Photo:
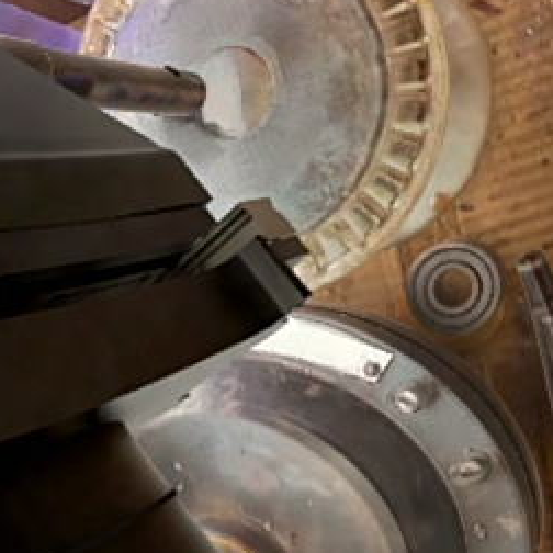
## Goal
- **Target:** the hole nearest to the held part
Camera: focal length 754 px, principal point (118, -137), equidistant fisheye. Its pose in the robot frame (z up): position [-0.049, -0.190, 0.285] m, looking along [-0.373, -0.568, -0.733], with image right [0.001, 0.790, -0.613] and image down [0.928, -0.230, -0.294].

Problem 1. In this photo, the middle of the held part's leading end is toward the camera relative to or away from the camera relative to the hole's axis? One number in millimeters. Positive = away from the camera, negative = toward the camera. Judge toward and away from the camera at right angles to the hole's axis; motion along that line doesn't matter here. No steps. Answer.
+15

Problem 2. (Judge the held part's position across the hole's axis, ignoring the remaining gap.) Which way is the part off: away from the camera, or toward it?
away

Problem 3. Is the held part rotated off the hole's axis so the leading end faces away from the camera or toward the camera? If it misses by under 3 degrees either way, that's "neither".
neither

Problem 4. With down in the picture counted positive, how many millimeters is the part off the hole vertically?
2 mm

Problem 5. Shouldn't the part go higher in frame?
Yes

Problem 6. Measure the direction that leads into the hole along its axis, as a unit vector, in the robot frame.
[0.00, 0.00, -1.00]

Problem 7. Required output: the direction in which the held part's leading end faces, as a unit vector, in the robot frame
[0.01, 0.01, -1.00]

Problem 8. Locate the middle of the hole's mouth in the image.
(231, 91)

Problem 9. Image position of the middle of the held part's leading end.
(188, 93)

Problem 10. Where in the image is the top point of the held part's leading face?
(190, 71)

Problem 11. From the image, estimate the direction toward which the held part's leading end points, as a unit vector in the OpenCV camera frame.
[0.62, 0.30, 0.72]

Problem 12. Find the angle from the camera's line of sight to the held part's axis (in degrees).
34

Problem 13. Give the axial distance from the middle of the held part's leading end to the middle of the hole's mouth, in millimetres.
0

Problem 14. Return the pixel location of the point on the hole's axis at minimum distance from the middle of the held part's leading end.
(231, 91)

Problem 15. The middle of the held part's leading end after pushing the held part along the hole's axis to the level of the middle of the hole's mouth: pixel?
(188, 93)
